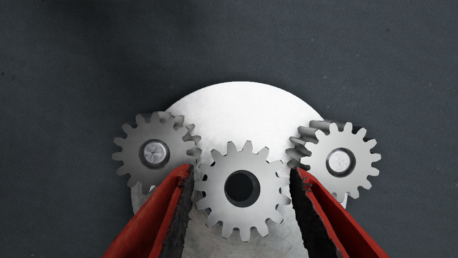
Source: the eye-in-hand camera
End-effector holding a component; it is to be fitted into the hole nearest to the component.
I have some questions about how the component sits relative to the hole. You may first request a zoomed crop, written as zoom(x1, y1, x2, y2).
zoom(130, 38, 350, 258)
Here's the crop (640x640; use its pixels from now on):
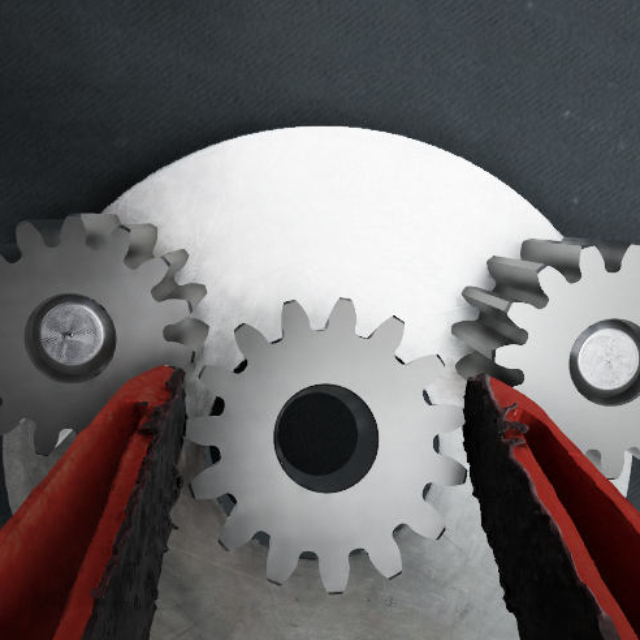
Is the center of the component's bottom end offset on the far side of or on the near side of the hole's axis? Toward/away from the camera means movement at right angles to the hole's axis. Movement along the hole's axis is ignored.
near side
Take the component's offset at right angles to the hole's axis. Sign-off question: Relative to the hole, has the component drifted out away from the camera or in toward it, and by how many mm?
In toward the camera, 10 mm
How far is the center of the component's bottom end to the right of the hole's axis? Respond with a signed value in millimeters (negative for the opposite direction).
0
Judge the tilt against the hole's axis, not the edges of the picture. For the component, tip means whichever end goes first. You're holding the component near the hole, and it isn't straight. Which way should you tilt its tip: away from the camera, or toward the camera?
toward
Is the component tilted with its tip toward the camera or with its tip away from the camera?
It's tilted 18° with its tip away from the camera.
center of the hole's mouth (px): [322, 446]
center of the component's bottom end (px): [317, 433]
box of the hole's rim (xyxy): [205, 331, 438, 558]
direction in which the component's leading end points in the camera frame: [0.00, 0.24, 0.97]
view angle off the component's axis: 3°
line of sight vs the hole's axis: 21°
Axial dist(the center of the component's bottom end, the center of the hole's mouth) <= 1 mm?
no
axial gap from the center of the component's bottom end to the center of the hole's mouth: 18 mm
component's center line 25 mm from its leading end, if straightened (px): [330, 492]
